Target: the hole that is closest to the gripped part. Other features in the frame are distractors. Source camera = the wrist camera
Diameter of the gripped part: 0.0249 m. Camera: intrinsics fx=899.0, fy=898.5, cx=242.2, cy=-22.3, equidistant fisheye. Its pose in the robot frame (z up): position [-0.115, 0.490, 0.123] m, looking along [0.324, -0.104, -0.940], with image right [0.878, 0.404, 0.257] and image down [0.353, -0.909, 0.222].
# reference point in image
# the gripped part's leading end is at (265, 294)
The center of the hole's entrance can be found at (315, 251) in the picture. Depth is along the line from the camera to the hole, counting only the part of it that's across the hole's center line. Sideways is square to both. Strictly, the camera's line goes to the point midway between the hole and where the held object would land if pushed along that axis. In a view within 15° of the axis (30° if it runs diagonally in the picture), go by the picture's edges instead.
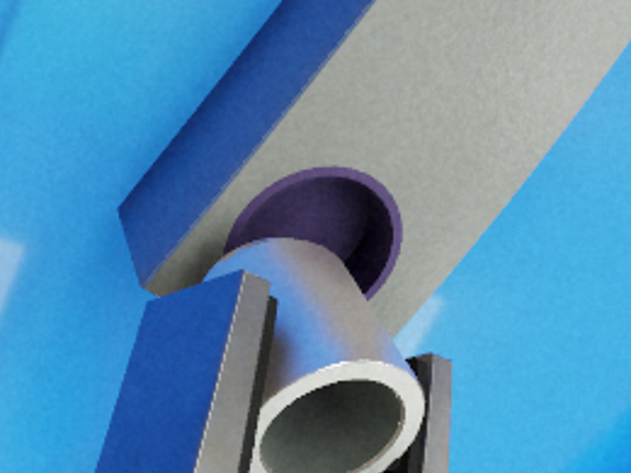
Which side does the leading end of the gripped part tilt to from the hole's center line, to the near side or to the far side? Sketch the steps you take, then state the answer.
Leading end at (265, 294)
30 mm back along its center line: (331, 430)
If it were straight, that would be at (332, 418)
The difference has a component of 9.5 px to the far side
At about 5.42 px/mm, that's 9.5 / 5.42 = 1.8 mm
Its back end leans asin(1.8 / 30) = 3° that way, so its leading end points to the near side
So: near side

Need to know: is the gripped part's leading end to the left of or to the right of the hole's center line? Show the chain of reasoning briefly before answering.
Leading end at (265, 294), hole at (315, 251)
Gap along the axis ≈ 3.8 mm
Pushed straight in, it lands at (258, 281)
Its miss has a component of 64.4 px left
Scale that way ≈ 6.49 px/mm
Offset = 64.4 / 6.49 = 9.9 mm
So: left

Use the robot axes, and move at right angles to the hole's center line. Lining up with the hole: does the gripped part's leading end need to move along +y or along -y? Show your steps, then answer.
Move right ≈ 9.9 mm, along [0.62, 0.78, 0.00]
Move to the far side ≈ 0.6 mm, along [0.78, -0.62, 0.00]
y: 9.9 × 0.78 + 0.6 × -0.62 = 7.4 mm
So: +y

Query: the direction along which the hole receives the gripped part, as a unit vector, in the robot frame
[0.00, 0.00, -1.00]

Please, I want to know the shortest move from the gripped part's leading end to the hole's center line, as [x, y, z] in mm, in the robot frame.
[6.7, 7.4, 0.0]

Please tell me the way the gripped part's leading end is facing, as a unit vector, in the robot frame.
[-0.03, 0.06, -1.00]

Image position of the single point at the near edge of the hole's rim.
(280, 189)

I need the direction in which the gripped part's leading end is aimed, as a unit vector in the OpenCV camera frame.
[-0.25, -0.29, 0.92]

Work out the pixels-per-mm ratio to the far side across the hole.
5.2
